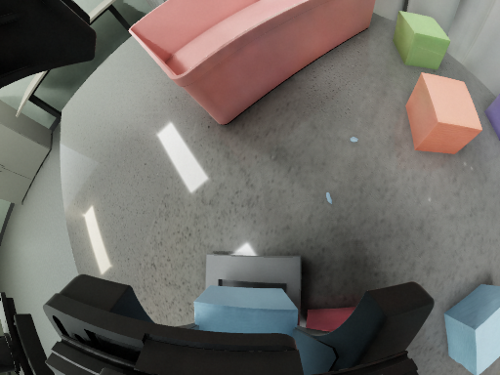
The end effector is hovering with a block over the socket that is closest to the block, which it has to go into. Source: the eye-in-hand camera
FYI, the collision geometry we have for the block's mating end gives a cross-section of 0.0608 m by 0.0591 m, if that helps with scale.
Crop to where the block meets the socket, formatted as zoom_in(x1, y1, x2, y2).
zoom_in(170, 245, 300, 375)
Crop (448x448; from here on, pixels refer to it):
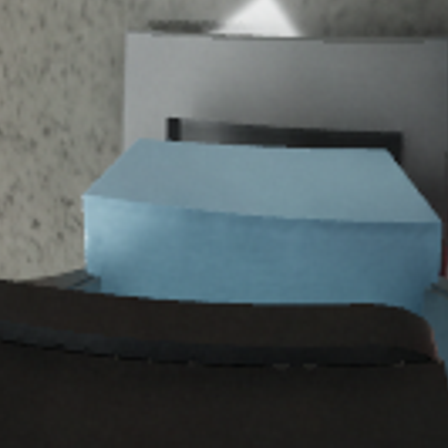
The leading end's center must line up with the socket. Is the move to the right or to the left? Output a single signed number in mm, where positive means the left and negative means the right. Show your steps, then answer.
Leading end at (258, 257), socket at (277, 237)
Gap along the axis ≈ 19.3 mm
Pushed straight in, it lands at (279, 237)
Its miss has a component of 1.7 px to the right
Scale that way ≈ 3.61 px/mm
Offset = 1.7 / 3.61 = 0.5 mm
Final answer: +0.5
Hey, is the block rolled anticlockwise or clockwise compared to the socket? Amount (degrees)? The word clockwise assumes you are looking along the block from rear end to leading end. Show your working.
Across its leading end, its midline runs from (135, 248) to (381, 258)
Matched to the socket, that would run from (135, 250) to (381, 256)
So it's rolled about 1° clockwise
Final answer: Clockwise, 1°
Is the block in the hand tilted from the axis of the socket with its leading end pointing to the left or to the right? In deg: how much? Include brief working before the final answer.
Leading end at (258, 257)
30 mm back along its center line: (256, 301)
If it were straight, that would be at (216, 296)
The difference has a component of 38.9 px to the right
At about 4.61 px/mm, that's 38.9 / 4.61 = 8.4 mm
Its rear end leans asin(8.4 / 30) = 16° that way, so its leading end points to the left
Final answer: Left, 16°
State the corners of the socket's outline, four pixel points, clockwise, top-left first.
(167, 117), (403, 129), (394, 351), (165, 323)
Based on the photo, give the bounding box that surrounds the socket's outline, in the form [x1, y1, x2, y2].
[165, 117, 403, 351]
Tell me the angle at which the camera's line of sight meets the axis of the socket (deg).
23°
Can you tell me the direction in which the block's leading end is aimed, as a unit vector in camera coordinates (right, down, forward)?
[-0.01, 0.27, 0.96]
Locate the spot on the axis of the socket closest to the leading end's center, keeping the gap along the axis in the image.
(256, 258)
